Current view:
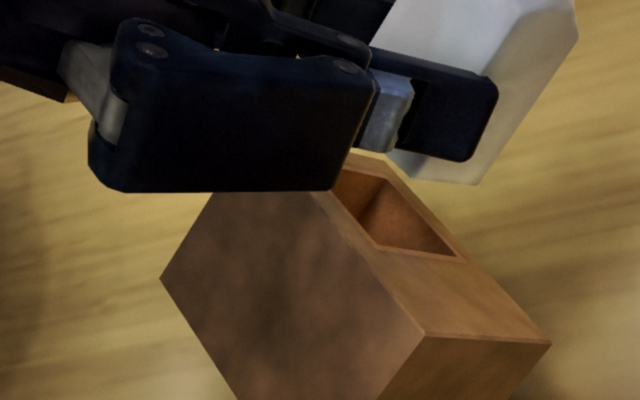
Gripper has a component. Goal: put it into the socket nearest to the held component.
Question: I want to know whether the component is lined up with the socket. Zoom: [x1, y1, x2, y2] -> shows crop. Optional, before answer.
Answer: [240, 0, 600, 360]
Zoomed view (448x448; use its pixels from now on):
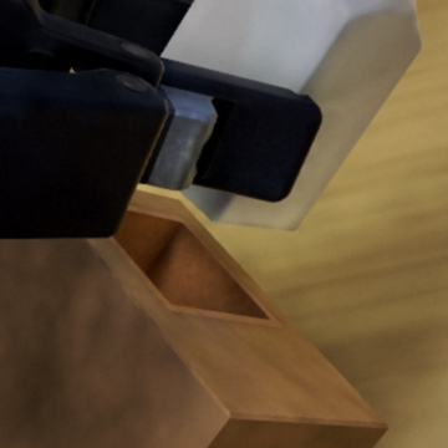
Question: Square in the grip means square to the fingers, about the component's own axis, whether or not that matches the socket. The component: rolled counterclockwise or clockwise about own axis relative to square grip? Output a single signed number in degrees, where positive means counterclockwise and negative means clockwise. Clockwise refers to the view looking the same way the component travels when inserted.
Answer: +27
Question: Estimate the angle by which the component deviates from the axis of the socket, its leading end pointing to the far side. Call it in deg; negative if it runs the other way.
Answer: 0
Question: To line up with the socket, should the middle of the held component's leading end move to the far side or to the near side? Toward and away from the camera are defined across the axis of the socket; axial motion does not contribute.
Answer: Near side
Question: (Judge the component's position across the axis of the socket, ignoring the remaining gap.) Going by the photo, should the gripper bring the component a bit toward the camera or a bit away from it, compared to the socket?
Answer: A bit toward the camera, 7.0 mm.
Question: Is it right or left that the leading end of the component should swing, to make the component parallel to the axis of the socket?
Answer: Left
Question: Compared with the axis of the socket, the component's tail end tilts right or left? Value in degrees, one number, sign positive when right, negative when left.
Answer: -2
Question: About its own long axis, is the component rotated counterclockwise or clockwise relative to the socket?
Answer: Counterclockwise
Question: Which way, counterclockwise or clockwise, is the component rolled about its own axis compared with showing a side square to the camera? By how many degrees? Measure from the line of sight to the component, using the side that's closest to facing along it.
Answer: 31° clockwise
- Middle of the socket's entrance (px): [176, 260]
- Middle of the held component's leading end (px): [205, 183]
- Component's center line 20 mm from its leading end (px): [253, 109]
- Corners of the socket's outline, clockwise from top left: [80, 199], [182, 222], [271, 320], [170, 304]
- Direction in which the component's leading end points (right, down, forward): [-0.50, 0.79, 0.35]
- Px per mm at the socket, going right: 4.5
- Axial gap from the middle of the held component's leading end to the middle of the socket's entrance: 16.4 mm
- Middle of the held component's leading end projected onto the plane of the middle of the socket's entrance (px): [165, 240]
